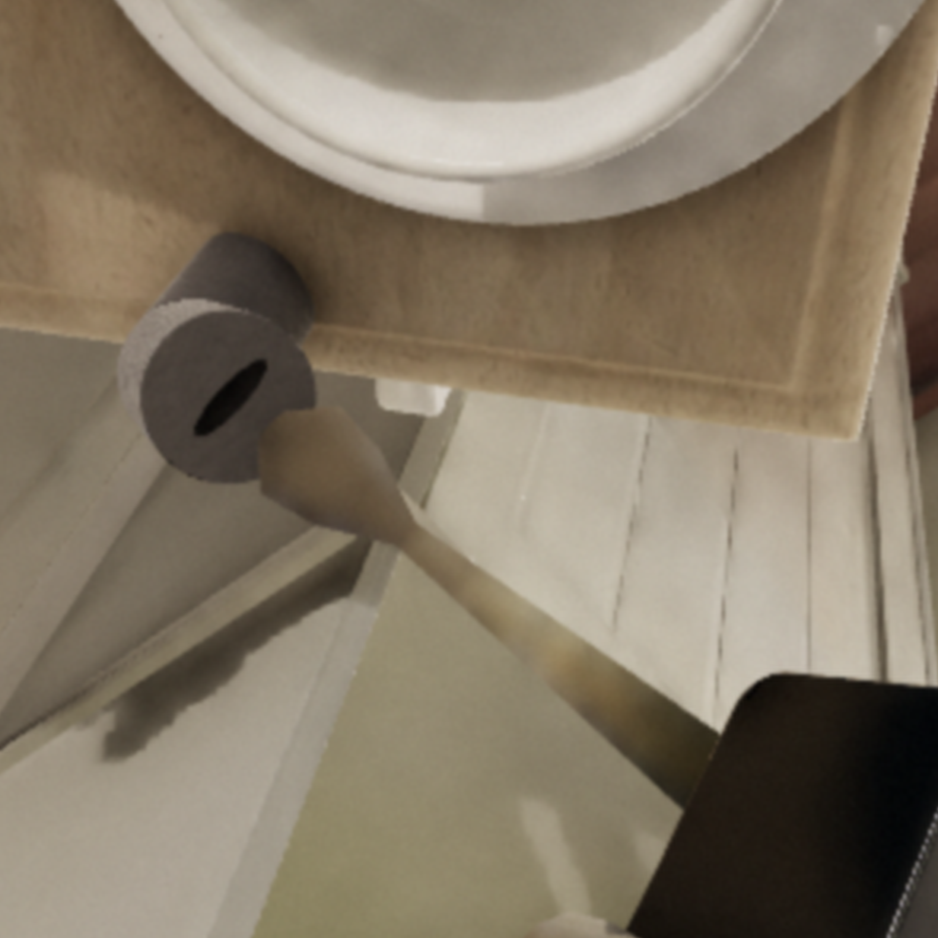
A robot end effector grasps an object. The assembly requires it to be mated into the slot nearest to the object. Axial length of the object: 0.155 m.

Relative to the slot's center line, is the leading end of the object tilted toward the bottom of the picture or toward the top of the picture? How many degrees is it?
up, 6 degrees
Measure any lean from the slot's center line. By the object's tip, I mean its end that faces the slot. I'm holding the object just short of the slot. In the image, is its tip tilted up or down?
Up
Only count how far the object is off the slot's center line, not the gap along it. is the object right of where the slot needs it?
yes
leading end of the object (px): (272, 427)
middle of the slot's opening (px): (230, 398)
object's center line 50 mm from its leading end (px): (374, 508)
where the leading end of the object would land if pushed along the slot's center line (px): (237, 404)
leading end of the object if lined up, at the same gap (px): (265, 421)
